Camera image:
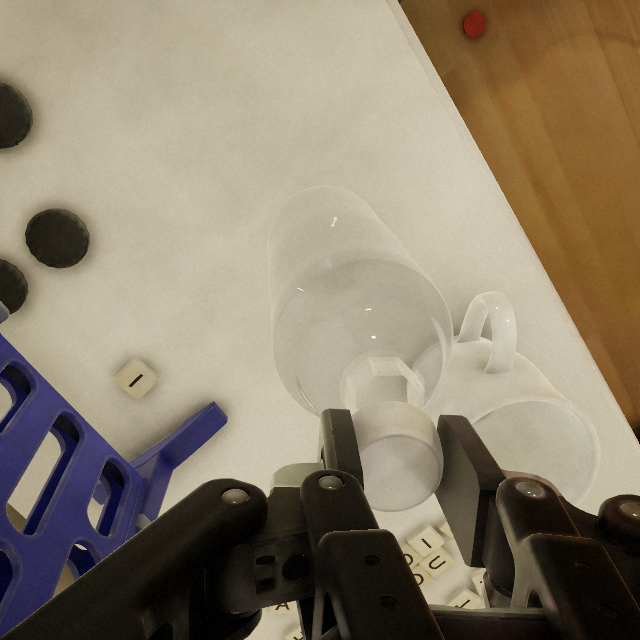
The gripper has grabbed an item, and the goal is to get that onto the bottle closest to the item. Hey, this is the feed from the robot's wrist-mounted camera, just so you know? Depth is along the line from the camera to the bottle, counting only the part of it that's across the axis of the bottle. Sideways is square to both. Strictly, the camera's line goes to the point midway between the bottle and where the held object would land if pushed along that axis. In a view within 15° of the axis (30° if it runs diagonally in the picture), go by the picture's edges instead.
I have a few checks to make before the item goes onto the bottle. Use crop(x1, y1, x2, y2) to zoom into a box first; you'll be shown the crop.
crop(280, 330, 480, 530)
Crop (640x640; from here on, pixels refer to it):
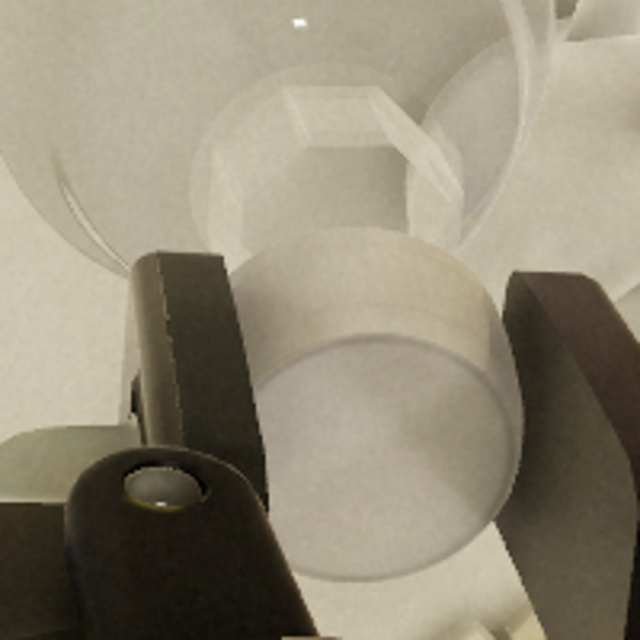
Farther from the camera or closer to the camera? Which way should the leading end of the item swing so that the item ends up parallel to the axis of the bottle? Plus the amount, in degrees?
farther, 0.8°
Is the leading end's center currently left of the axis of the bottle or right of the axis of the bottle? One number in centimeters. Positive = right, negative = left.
-0.40
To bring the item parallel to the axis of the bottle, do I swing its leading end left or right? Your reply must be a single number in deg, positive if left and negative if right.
+3.6
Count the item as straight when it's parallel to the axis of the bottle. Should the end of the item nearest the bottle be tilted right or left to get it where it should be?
left
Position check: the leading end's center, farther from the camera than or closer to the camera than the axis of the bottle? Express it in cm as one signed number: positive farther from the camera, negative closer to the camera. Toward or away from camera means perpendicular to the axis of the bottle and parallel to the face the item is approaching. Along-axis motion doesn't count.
+0.64
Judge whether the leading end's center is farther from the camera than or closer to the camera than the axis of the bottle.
farther
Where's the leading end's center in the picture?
[344, 368]
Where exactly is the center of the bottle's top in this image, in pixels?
[343, 238]
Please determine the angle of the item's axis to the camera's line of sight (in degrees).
35.3°
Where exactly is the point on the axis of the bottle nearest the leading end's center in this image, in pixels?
[365, 292]
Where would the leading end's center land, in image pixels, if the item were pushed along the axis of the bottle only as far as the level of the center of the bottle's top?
[323, 312]
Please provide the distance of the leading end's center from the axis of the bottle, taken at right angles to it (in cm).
0.75 cm
